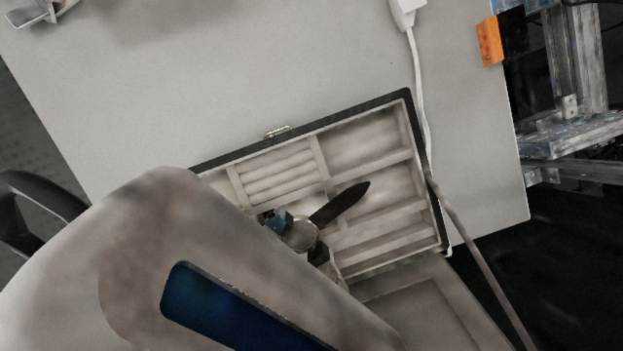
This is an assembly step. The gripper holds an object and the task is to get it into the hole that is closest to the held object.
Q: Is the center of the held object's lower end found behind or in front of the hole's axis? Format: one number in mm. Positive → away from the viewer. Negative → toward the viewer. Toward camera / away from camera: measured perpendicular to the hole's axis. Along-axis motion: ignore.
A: 1
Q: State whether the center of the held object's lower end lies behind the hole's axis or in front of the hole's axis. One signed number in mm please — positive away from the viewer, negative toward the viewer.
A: 1
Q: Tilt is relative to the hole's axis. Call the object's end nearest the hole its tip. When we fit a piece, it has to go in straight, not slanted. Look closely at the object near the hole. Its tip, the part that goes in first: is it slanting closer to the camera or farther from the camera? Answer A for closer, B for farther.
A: A
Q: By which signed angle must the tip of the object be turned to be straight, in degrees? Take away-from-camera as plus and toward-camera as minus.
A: +15°
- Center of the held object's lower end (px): (299, 229)
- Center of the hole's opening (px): (299, 223)
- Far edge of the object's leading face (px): (299, 244)
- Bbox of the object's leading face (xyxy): [280, 213, 318, 244]
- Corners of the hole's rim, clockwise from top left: (255, 215), (325, 189), (340, 231), (273, 255)
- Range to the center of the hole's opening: 18.9 cm
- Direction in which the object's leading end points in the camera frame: [-0.05, -0.41, 0.91]
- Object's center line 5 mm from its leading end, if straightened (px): (299, 232)
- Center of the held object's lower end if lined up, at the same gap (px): (299, 228)
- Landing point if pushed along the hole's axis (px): (299, 224)
